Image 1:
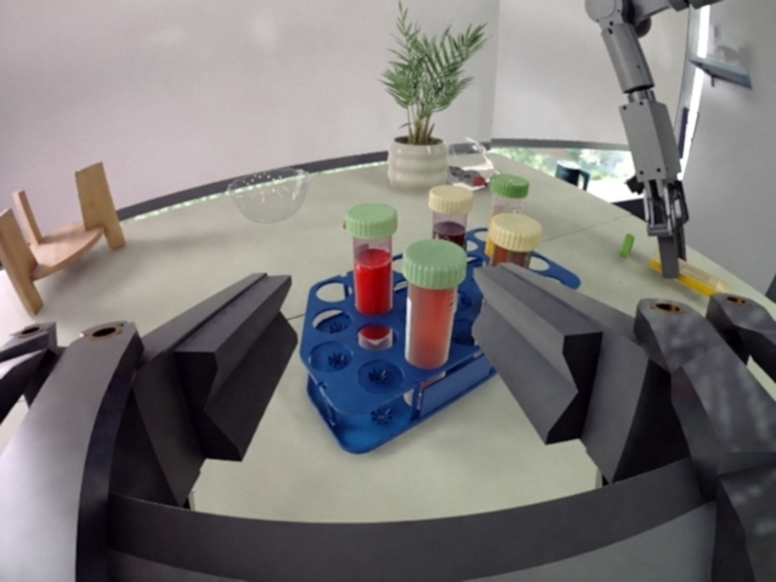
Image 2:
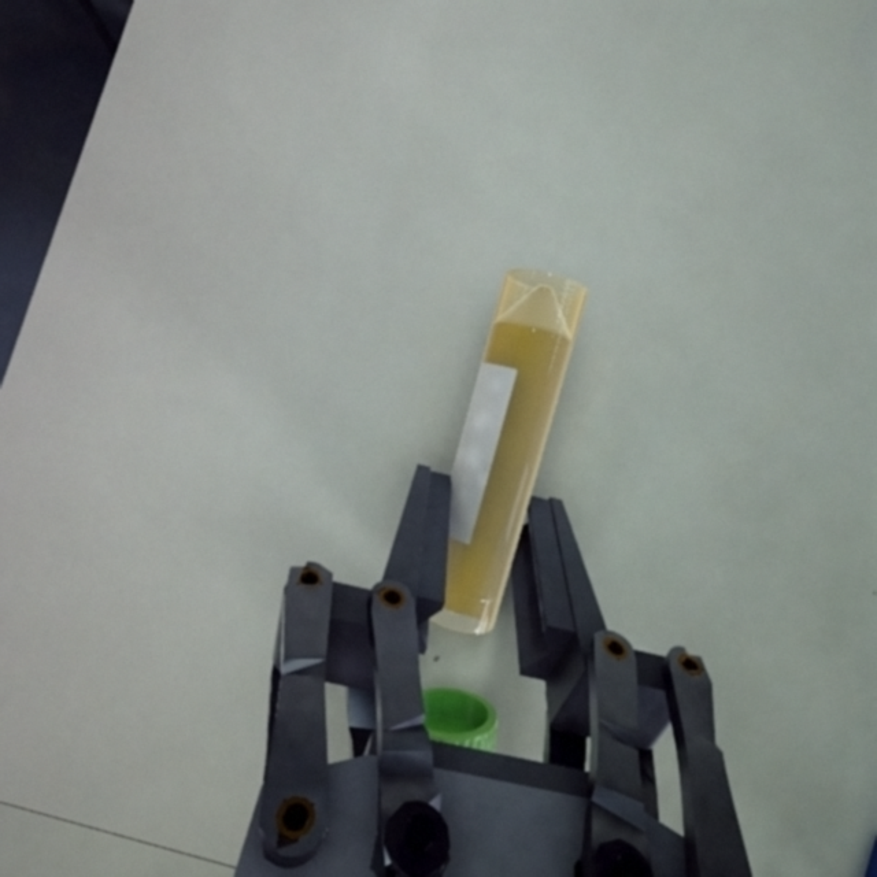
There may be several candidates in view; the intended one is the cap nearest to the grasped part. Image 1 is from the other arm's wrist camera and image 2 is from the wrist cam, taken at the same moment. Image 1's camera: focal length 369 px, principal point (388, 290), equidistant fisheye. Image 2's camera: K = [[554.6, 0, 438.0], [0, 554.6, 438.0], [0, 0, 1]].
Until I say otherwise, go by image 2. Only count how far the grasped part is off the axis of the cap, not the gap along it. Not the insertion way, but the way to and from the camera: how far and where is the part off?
2 mm too close to the camera
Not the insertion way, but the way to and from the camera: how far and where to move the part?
2 mm farther from the camera
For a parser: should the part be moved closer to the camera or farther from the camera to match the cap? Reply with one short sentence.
It should be moved farther from the camera.
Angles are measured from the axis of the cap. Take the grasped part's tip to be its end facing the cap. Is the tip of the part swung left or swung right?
It's swung left.
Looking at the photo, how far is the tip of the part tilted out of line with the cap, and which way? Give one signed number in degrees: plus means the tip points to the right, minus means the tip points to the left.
-11°
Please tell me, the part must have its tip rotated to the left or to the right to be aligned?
To the right.
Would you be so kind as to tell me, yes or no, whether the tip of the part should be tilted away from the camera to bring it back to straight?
No
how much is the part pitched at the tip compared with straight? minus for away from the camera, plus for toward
-3°
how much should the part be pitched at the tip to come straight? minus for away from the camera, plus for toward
+3°
